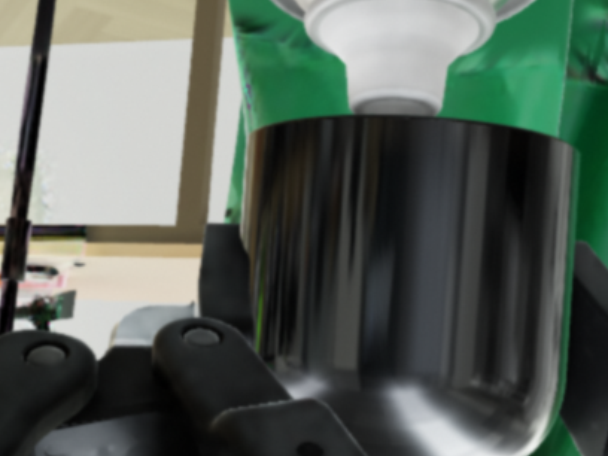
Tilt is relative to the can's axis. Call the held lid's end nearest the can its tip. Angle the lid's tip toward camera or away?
away
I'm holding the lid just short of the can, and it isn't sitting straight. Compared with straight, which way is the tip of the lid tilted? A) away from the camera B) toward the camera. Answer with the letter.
B
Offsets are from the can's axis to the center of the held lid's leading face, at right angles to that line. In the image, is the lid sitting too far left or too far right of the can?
Right
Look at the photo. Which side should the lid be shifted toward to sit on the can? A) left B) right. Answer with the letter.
A
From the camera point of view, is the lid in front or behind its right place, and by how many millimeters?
In front, 2 mm
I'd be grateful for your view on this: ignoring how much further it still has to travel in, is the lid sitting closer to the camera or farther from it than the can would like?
closer
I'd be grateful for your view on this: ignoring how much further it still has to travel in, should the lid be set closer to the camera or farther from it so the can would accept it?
farther
